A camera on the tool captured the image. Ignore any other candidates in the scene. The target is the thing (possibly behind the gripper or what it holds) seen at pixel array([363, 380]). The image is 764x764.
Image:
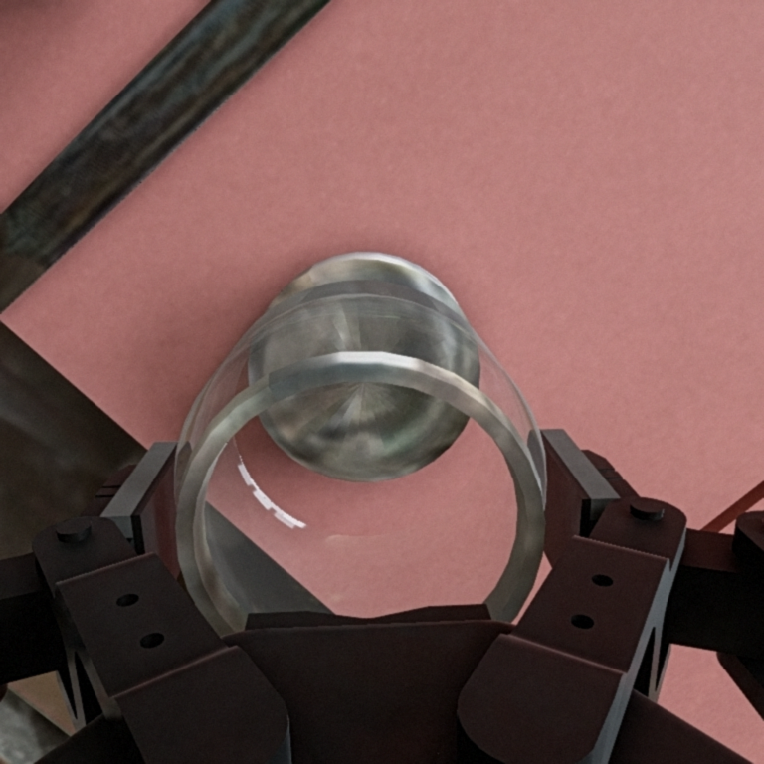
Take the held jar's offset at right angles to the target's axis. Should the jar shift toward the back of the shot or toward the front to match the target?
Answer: Toward the front
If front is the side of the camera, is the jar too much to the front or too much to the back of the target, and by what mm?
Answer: Too much to the back, 5 mm.
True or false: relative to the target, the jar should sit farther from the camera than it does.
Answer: False
